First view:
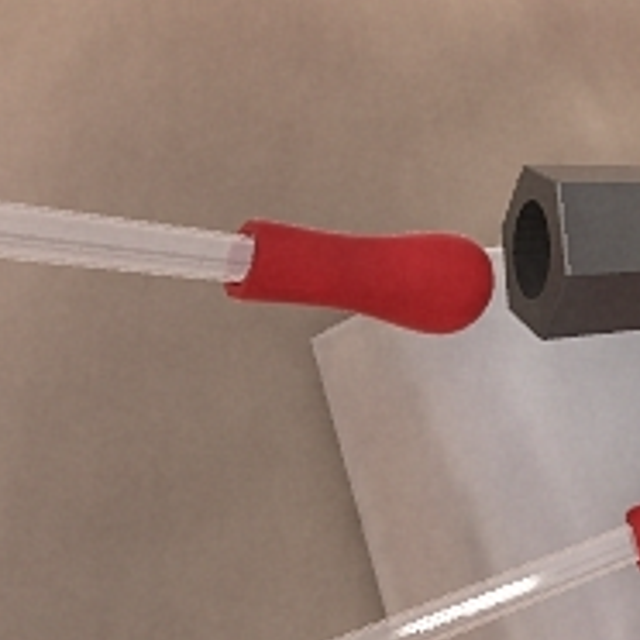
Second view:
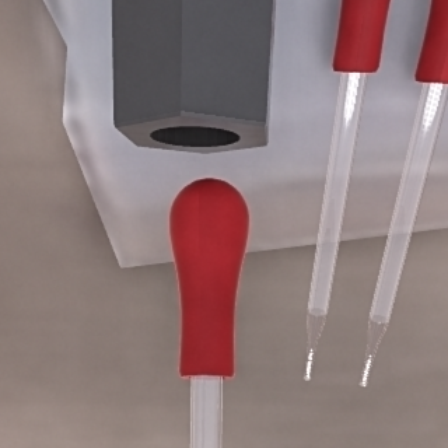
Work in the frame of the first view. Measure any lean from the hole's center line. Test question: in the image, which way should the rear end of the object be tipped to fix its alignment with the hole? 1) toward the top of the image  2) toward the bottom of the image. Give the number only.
2
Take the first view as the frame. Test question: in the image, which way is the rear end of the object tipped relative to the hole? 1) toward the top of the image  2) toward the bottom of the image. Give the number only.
1
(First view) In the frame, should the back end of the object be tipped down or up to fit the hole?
down
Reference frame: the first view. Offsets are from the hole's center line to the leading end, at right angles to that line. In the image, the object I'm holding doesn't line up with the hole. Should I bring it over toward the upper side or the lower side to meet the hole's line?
upper
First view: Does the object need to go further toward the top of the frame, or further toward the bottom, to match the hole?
Further toward the top
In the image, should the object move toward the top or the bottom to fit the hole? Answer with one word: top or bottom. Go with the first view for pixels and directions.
top
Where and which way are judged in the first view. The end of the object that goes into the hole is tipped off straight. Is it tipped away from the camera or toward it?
away
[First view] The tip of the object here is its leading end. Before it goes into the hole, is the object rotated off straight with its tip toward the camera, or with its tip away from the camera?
It's rotated with its tip away from the camera.
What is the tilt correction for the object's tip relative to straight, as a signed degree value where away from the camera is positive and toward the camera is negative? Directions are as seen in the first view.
-15.2°
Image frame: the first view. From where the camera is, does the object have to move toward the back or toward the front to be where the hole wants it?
front
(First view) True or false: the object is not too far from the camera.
False
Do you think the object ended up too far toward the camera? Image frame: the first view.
No
